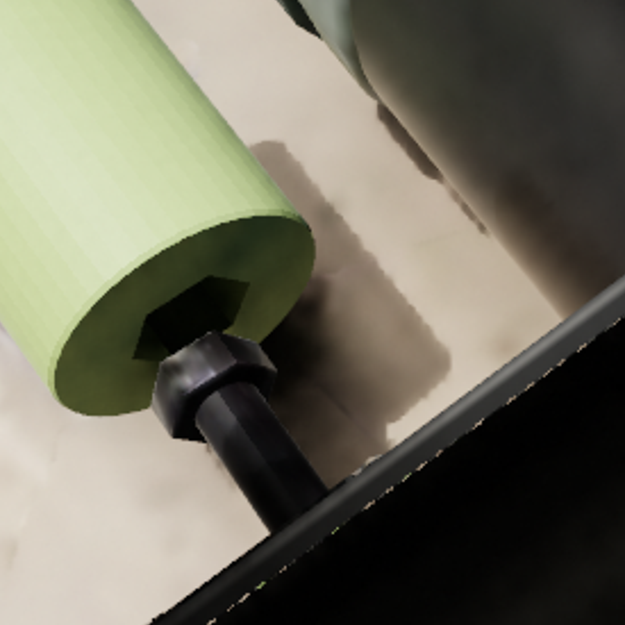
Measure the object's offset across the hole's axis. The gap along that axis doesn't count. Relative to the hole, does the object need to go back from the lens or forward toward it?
Forward toward the lens, 4 mm.
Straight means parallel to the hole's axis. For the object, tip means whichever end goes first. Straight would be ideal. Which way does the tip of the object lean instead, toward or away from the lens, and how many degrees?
Away from the lens, 10°
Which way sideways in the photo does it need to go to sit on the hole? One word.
right
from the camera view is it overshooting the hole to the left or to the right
to the left
